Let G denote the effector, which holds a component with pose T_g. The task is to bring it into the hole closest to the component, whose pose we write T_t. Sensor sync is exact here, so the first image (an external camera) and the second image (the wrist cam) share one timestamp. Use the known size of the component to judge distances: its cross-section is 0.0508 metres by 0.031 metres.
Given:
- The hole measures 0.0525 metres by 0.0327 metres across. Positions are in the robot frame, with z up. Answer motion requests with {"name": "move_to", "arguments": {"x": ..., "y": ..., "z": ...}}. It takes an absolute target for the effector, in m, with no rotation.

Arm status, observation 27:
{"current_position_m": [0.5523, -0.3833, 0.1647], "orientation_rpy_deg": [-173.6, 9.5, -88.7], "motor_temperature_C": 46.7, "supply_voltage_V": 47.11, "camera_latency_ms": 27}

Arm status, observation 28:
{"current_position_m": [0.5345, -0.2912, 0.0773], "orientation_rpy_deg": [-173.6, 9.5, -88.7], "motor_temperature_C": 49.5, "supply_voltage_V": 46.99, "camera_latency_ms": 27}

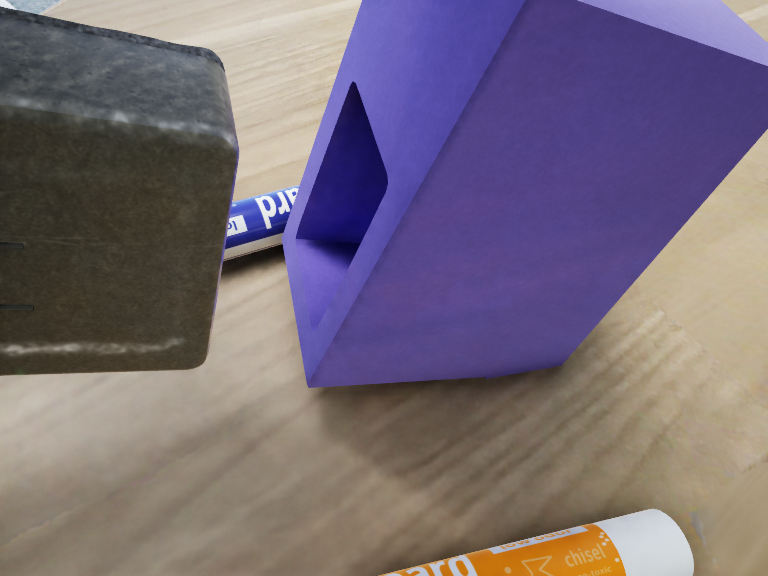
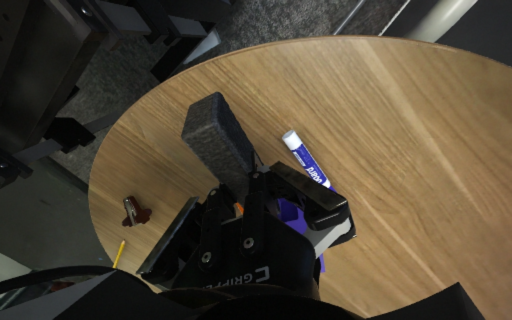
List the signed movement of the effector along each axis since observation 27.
[-0.0178, 0.0921, -0.0874]
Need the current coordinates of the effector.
[0.5345, -0.2912, 0.0773]
